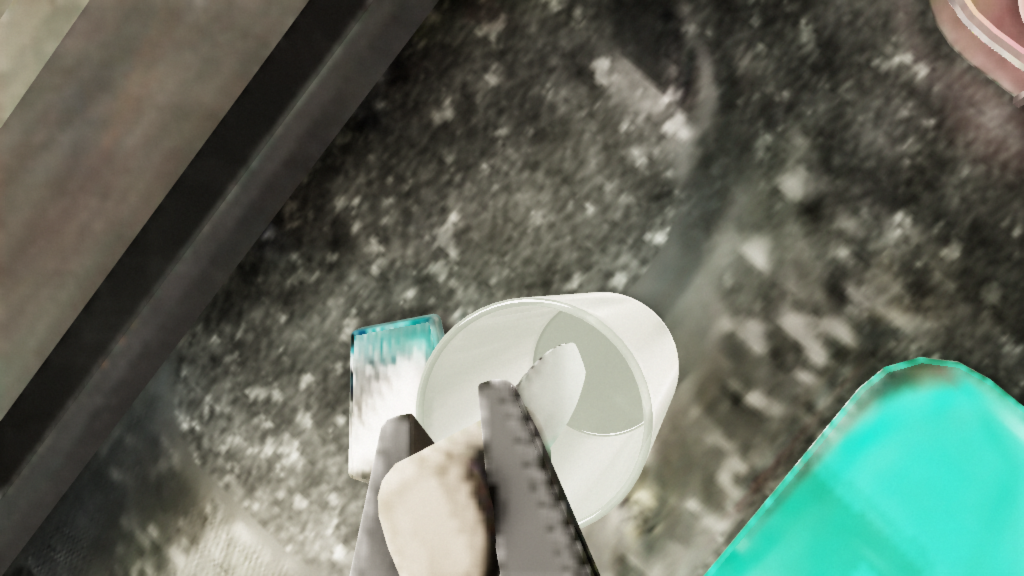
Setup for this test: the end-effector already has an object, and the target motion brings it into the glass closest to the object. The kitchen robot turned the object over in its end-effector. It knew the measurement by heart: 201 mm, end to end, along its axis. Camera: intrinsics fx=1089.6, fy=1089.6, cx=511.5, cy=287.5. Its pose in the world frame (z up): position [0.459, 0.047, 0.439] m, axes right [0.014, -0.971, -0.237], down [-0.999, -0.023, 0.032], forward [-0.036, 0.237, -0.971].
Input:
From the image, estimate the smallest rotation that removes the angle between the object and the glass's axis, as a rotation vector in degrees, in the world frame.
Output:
[-6, -3, 0]

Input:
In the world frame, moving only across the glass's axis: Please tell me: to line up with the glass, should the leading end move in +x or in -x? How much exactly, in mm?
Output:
-x, 17.1 mm

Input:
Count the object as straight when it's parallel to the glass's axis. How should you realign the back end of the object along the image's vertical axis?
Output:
Tilt it down

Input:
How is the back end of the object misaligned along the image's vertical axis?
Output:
Tilted up

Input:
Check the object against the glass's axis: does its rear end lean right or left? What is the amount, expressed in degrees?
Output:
Right, 6°

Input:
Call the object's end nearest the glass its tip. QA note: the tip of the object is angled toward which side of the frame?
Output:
Left

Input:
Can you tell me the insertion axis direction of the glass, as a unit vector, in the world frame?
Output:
[0.00, 0.00, -1.00]

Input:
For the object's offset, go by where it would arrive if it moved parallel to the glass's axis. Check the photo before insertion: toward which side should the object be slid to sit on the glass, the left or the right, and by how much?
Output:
The left, 13.8 mm

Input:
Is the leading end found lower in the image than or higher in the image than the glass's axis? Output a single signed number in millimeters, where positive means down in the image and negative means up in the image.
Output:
-16.9

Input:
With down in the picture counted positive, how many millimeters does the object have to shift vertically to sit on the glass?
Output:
16.9 mm
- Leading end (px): [578, 358]
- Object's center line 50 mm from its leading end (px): [562, 370]
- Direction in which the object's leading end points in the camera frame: [0.13, 0.01, 0.99]
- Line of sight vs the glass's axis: 15°
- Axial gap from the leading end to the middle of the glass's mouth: 1.7 mm
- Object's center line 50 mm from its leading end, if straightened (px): [539, 379]
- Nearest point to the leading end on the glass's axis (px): [529, 419]
